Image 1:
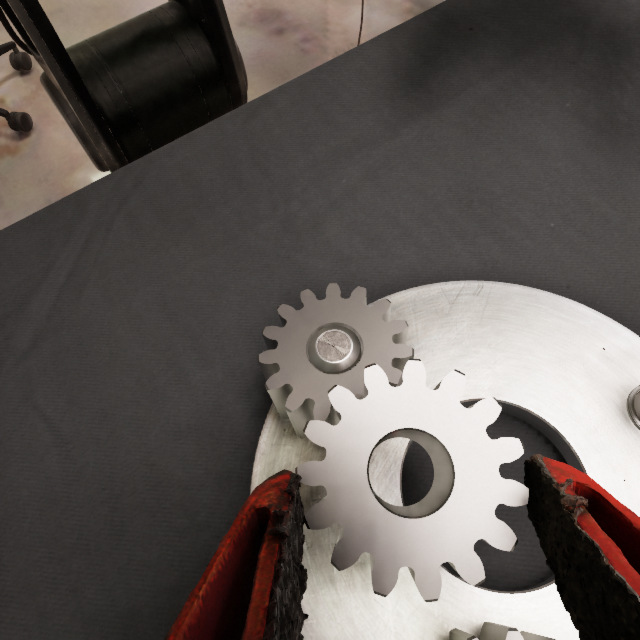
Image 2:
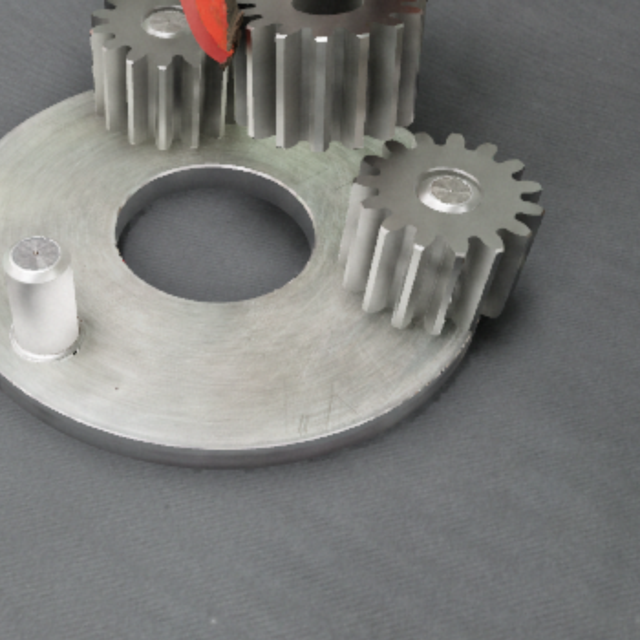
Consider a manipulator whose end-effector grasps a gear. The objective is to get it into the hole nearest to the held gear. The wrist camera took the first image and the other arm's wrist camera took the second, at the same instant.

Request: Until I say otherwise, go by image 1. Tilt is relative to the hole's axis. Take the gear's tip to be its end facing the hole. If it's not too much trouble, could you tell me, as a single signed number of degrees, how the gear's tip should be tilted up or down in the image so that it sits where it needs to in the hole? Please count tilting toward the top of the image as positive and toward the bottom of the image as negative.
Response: -12.3°
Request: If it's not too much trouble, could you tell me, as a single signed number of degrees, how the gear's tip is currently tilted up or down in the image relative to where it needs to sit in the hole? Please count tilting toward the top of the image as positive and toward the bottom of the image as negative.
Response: +12.3°
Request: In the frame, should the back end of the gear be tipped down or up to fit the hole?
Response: up
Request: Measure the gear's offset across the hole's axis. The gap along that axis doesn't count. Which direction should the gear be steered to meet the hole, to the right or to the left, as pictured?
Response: It should be steered to the right.
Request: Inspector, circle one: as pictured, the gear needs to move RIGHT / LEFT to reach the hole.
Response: Right
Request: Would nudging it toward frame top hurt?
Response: No
